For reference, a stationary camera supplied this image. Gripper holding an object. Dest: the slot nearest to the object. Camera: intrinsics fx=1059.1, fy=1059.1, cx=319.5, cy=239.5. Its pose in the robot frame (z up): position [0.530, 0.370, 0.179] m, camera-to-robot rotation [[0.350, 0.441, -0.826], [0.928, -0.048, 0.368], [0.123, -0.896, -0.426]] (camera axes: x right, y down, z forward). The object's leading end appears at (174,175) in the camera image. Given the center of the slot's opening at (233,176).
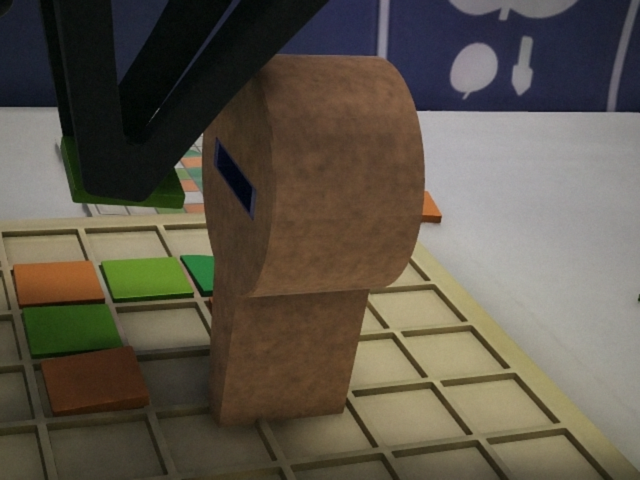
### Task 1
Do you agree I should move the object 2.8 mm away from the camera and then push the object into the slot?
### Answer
No. That move goes the wrong way. Swing the object's back end 6 degrees down in the image, pivoting on its leading end. Twist it 7 degrees counterclockwise, as seen from its back end. Move the object 2.8 mm toward the camera. Then push it straight in.

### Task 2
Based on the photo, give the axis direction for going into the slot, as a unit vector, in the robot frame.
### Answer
[0.00, 1.00, 0.00]

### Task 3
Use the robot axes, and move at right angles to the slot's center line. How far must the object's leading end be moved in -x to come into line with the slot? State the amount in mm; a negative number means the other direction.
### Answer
-2.9

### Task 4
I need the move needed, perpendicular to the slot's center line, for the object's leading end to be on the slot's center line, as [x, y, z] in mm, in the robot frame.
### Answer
[2.9, 0.0, 0.4]
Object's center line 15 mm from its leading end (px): (113,170)
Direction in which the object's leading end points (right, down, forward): [0.91, 0.06, 0.40]
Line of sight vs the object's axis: 74 degrees
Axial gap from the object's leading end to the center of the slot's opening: 14.5 mm
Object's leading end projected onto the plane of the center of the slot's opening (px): (230,173)
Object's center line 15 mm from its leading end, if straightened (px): (113,176)
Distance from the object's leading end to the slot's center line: 2.9 mm
